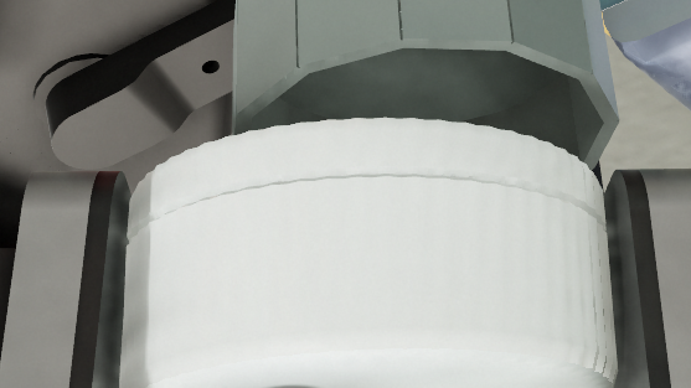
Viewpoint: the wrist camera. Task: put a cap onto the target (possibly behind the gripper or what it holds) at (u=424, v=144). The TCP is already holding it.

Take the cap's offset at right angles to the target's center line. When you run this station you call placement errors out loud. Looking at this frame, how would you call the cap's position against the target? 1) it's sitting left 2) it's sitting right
1
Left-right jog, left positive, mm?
-5 mm
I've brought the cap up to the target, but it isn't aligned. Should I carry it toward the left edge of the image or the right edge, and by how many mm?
The right edge, 5 mm
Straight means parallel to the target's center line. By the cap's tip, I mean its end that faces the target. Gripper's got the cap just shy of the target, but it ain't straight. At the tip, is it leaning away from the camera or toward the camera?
Toward
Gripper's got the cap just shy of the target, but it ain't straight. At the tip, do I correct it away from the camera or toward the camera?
Away
